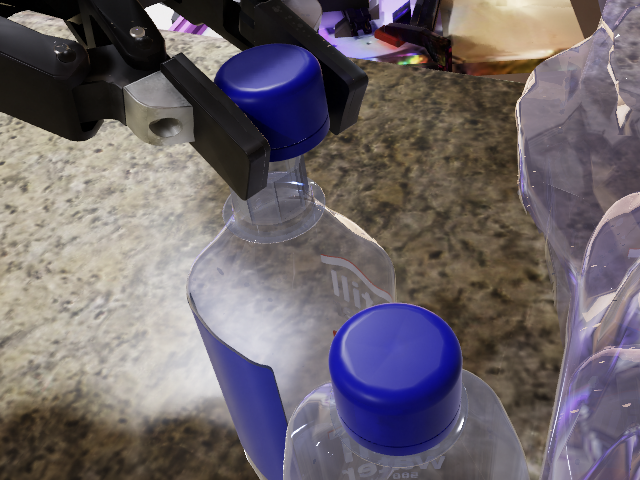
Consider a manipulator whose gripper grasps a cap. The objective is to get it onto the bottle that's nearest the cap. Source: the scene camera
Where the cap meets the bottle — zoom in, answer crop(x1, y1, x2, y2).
crop(160, 50, 390, 280)
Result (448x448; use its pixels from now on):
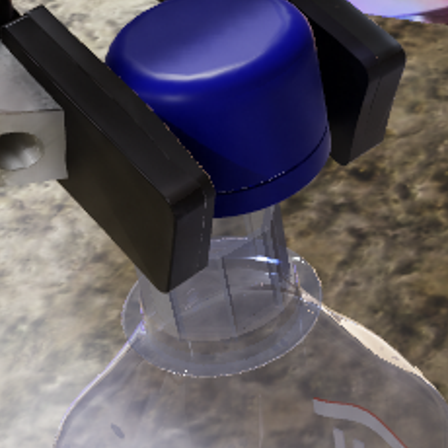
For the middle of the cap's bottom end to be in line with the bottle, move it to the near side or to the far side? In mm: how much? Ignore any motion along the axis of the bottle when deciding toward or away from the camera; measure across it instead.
3.8 mm to the far side
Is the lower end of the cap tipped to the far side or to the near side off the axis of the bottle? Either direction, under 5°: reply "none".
none
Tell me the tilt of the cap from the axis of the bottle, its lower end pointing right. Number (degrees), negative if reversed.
1
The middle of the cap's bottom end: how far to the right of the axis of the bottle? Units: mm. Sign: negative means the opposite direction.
6.0
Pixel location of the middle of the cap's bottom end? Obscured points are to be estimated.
(231, 156)
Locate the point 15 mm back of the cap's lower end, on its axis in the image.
(211, 67)
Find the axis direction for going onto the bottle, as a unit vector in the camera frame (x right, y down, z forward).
[0.12, 0.71, 0.69]
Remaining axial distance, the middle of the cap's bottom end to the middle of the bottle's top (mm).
11.4 mm
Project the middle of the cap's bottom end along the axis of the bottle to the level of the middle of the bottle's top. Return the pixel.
(243, 218)
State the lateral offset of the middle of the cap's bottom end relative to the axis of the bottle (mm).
7.1
